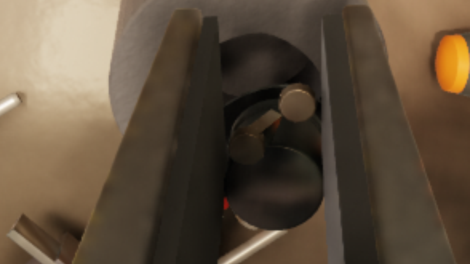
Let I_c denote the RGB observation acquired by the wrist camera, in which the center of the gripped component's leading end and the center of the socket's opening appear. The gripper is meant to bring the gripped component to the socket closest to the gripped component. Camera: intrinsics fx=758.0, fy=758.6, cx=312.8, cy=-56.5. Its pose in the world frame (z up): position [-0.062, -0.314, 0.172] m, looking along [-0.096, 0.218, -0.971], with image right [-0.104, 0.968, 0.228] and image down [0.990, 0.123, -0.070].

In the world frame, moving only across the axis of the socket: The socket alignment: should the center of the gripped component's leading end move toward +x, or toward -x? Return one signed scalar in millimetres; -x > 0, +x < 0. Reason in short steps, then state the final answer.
Move to the right ≈ -2.9 mm, along [-0.27, 0.95, 0.14]
Move away from the viewer ≈ -3.0 mm, along [0.85, 0.31, -0.43]
x: -2.9 × -0.27 + -3.0 × 0.85 = -1.8 mm
=> +1.8
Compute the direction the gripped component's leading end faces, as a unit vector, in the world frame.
[-0.38, 0.18, -0.91]
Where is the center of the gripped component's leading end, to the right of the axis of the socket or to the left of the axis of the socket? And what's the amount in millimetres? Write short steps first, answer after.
Leading end at [278, 139], socket at [252, 86]
Gap along the axis ≈ 12.6 mm
Pushed straight in, it lands at [271, 97]
Its miss has a component of 16.1 px to the right
Scale that way ≈ 5.5 px/mm
Offset = 16.1 / 5.5 = 2.9 mm
=> right, 2.9 mm
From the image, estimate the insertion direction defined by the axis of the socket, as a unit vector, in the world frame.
[-0.46, 0.00, -0.89]
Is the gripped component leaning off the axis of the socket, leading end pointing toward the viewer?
no
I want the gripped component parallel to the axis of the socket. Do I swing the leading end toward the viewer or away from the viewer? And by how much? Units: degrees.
toward, 8 degrees
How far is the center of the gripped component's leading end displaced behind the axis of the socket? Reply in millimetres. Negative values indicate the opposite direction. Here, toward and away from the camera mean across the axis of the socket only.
+3.0
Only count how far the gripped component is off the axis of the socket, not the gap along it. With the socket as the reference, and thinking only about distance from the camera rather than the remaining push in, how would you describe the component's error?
Further from the camera than the target
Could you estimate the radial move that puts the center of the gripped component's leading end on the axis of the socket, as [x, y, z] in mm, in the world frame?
[-1.7, -3.7, 0.9]
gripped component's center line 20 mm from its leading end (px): [272, 214]
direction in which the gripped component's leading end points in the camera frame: [0.00, -0.29, 0.96]
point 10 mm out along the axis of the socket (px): [257, 119]
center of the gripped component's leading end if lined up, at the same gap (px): [259, 128]
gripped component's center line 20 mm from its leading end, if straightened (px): [294, 225]
